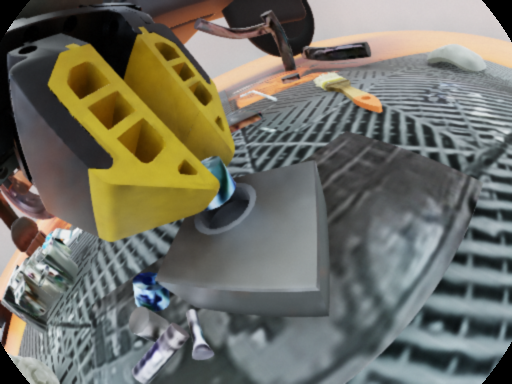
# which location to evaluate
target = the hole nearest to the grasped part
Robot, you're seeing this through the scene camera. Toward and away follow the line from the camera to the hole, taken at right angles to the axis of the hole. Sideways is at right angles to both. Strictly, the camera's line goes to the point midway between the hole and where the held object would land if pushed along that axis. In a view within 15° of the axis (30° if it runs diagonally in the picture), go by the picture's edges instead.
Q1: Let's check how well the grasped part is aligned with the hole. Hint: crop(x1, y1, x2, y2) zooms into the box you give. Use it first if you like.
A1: crop(160, 170, 260, 270)
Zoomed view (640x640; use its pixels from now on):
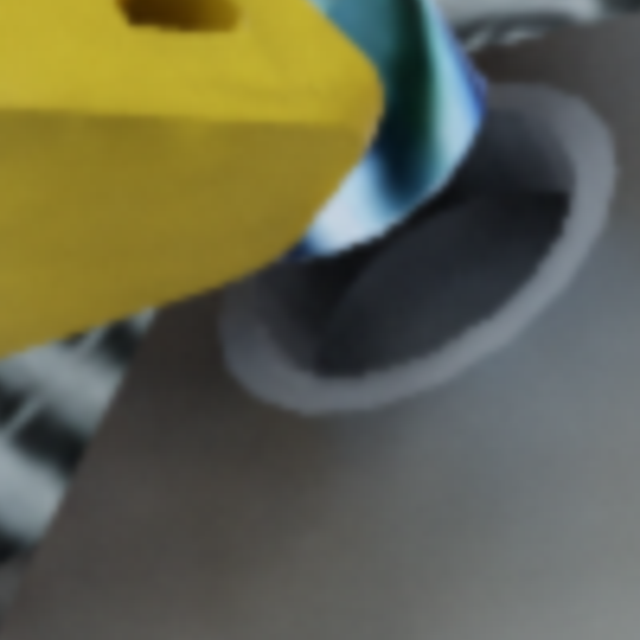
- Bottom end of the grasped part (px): [365, 166]
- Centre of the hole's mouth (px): [407, 232]
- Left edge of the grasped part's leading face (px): [248, 249]
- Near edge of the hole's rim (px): [473, 328]
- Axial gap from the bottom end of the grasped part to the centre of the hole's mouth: 4.7 mm
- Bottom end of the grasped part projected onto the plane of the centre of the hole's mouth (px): [401, 218]
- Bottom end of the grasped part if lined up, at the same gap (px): [371, 180]
